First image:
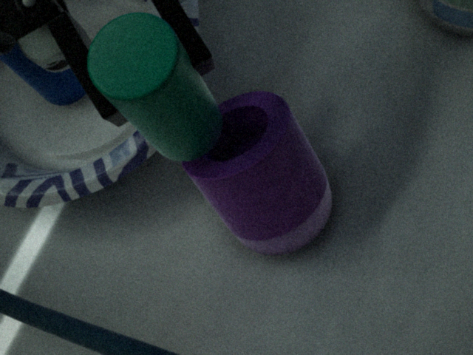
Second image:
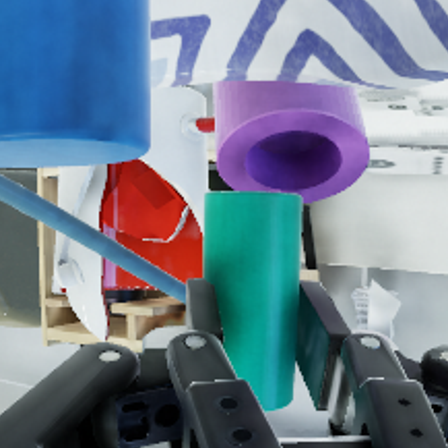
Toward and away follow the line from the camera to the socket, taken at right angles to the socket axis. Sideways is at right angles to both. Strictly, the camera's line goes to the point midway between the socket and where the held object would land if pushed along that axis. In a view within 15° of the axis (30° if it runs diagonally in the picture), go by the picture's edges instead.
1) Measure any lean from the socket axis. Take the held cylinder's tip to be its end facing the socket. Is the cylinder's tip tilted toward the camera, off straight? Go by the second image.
Yes.
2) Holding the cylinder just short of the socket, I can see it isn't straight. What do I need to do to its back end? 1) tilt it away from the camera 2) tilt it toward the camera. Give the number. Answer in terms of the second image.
2
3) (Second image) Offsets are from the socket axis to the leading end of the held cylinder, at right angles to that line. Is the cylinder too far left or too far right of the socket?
left
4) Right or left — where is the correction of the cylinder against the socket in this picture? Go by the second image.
Right
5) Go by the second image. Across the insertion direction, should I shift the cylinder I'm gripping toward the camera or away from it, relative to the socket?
I should shift it away from the camera.
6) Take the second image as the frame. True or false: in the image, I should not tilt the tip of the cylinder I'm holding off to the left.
False
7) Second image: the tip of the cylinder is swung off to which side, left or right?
right
